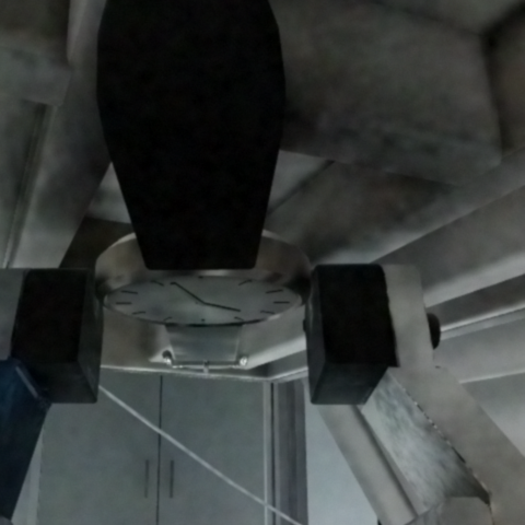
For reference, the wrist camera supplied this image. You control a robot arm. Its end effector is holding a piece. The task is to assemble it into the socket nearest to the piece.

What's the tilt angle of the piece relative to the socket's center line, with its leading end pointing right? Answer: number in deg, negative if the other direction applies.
-1

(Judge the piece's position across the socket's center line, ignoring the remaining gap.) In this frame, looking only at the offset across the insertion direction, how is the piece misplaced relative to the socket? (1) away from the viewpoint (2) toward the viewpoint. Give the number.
2

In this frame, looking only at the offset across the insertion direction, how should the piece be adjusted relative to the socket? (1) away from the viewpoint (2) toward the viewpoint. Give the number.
1
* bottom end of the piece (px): (202, 258)
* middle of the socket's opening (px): (204, 249)
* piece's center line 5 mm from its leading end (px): (202, 287)
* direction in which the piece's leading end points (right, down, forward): [0.01, -0.97, 0.25]
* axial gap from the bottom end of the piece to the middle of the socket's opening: 2.9 mm
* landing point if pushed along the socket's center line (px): (202, 241)
